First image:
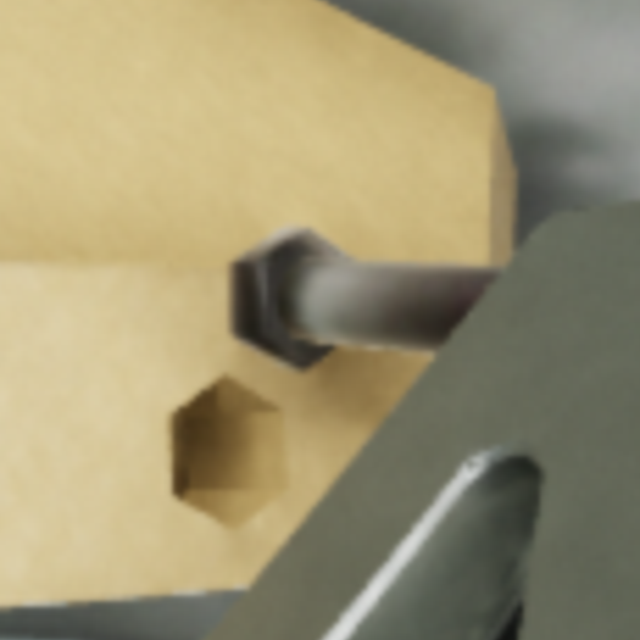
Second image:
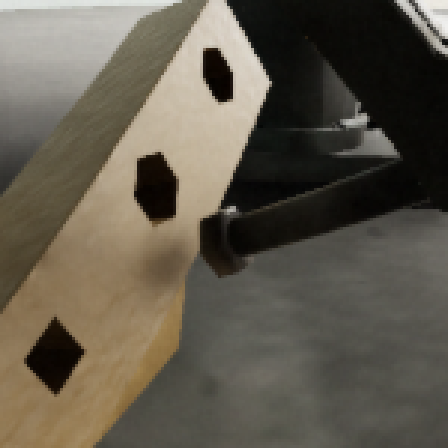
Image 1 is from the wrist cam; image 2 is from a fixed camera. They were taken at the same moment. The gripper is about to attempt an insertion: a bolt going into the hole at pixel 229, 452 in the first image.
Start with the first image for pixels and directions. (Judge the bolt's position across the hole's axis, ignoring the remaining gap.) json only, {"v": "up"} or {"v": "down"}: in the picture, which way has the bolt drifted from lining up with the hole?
{"v": "up"}

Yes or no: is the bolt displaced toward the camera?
No

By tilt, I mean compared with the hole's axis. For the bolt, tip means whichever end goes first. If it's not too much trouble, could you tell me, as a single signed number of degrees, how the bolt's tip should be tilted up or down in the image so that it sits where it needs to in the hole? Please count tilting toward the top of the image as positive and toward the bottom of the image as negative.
-7°

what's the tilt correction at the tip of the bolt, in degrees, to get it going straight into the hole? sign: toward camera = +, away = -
+5°
